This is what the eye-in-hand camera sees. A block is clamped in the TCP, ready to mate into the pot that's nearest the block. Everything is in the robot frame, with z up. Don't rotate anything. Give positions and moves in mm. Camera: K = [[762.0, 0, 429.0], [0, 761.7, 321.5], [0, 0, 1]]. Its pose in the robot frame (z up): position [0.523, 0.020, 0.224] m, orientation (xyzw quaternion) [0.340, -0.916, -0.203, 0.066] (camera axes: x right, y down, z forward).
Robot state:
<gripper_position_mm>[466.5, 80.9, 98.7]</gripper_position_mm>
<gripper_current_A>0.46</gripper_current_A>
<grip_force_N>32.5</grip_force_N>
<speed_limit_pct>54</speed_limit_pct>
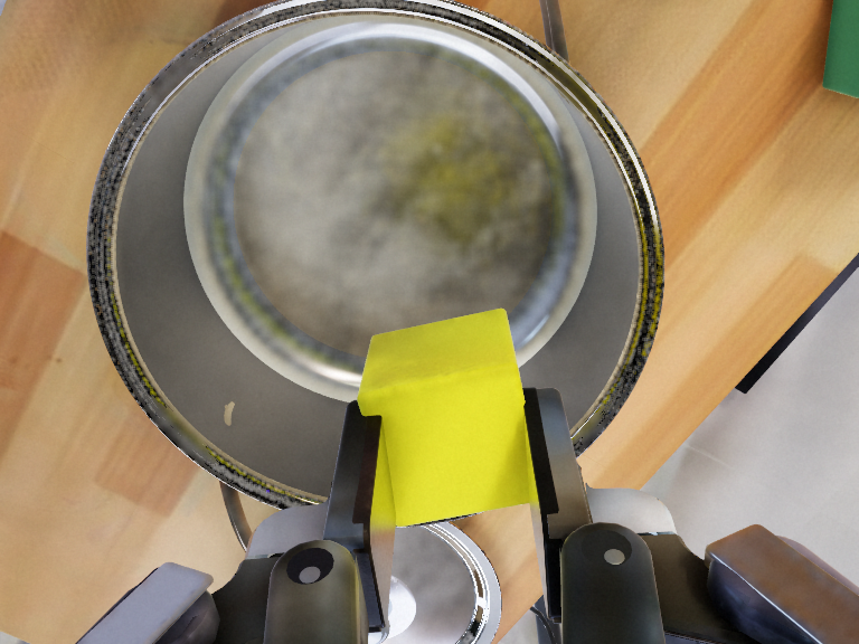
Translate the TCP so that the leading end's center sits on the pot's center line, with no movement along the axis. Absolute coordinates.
[488.6, 81.4, 98.7]
